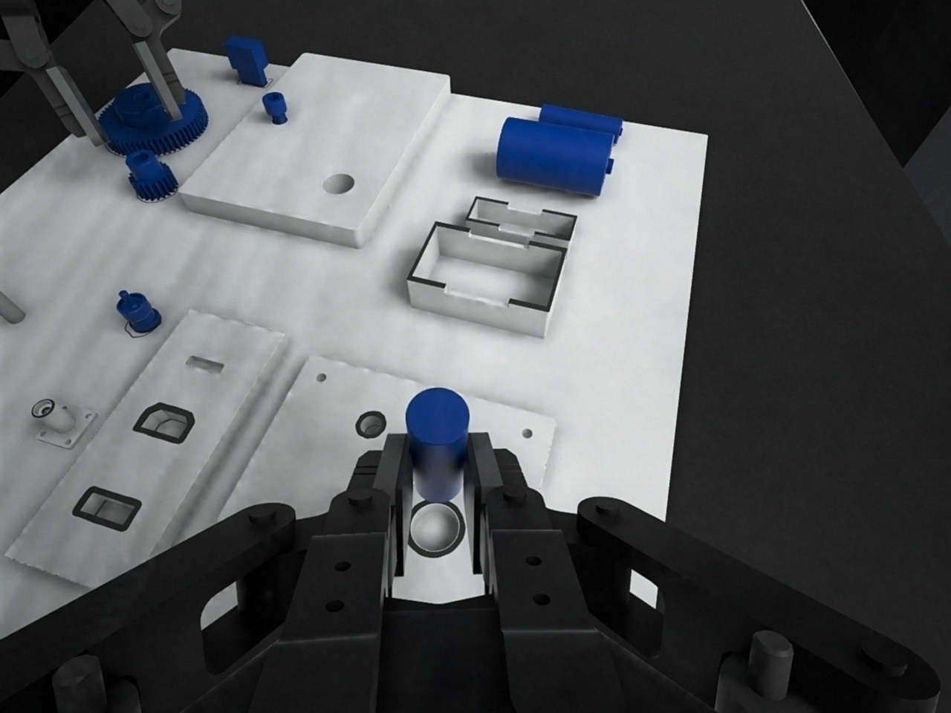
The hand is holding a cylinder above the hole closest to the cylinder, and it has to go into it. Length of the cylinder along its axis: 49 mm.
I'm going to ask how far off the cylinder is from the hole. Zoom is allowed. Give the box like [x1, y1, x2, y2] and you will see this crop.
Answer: [320, 380, 540, 600]
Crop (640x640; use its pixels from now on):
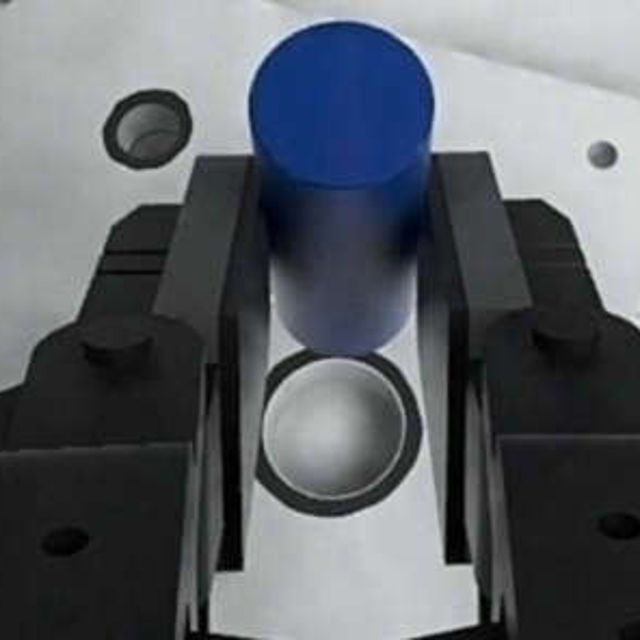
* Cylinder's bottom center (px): (344, 288)
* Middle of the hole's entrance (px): (334, 427)
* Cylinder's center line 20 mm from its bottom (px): (343, 223)
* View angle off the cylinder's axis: 19°
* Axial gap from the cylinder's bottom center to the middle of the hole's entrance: 27.0 mm
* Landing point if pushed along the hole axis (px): (358, 368)
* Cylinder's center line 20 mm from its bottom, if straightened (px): (331, 214)
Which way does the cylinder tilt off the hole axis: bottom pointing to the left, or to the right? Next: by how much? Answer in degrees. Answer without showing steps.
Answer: 3° left
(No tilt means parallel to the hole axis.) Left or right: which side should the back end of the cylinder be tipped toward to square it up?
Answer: Left
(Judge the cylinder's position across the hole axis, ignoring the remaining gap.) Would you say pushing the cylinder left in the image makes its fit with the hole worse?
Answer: No
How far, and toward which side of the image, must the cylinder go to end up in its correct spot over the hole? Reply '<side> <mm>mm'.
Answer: left 4.4mm
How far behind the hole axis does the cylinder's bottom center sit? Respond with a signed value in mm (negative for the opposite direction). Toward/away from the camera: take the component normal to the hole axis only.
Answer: 6.6
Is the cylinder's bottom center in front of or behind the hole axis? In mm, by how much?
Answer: 6.6 mm behind
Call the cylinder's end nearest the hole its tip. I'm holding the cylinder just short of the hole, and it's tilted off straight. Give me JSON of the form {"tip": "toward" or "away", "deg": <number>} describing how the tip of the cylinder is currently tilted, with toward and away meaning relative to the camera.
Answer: {"tip": "away", "deg": 4}
